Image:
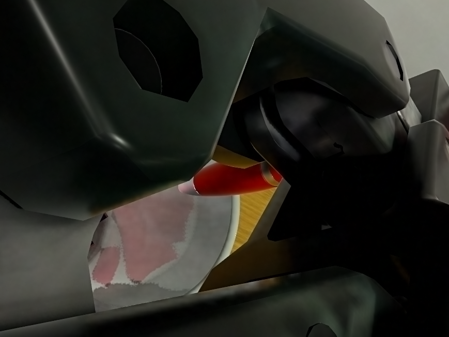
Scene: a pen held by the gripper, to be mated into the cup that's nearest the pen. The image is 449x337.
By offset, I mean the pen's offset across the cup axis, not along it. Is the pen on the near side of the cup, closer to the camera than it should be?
No
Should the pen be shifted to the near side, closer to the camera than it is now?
Yes
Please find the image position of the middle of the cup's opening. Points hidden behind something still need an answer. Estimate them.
(150, 194)
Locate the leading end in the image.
(182, 187)
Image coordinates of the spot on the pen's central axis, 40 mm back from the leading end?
(250, 172)
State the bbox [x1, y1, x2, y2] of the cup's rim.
[35, 89, 235, 309]
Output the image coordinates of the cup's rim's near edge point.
(37, 222)
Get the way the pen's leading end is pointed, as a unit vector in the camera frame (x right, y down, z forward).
[-0.68, 0.19, 0.71]
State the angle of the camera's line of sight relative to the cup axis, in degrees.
30.7°
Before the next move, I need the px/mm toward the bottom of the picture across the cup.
2.7
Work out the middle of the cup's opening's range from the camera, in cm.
18.9 cm
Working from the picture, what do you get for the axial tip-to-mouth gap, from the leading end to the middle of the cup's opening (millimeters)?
4 mm
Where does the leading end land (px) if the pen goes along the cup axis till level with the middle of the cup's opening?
(176, 188)
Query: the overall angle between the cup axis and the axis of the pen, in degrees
0.9°
